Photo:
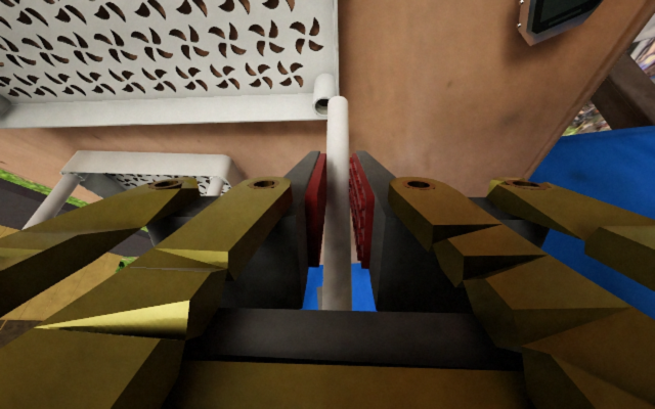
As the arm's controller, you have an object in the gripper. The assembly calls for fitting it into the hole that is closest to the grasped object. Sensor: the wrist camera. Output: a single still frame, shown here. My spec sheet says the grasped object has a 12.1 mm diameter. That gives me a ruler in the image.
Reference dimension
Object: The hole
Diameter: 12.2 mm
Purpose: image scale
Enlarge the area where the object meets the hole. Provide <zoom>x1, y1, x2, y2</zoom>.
<zoom>280, 30, 390, 140</zoom>
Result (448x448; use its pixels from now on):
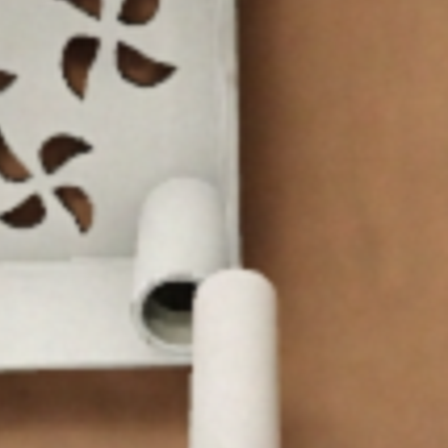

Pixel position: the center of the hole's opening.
(180, 316)

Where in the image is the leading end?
(235, 301)

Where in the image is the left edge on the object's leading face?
(194, 300)

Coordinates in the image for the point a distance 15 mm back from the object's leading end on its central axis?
(235, 380)

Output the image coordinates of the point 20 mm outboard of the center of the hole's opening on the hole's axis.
(175, 405)

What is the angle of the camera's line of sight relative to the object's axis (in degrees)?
43°

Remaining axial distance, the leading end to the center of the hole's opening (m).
0.0085 m

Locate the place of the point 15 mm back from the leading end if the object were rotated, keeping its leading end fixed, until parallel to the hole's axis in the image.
(234, 372)

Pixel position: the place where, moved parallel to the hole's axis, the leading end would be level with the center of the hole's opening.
(236, 265)

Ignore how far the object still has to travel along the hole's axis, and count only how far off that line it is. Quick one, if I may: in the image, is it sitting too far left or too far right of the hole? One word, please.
right

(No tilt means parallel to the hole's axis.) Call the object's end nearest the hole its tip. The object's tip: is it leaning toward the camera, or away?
toward

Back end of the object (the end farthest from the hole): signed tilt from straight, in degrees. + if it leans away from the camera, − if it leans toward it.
6°

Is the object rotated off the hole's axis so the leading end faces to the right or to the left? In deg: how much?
Left, 1°

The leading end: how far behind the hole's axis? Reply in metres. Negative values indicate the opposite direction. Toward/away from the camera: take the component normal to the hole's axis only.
-0.0095

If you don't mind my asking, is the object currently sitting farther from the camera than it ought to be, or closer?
closer
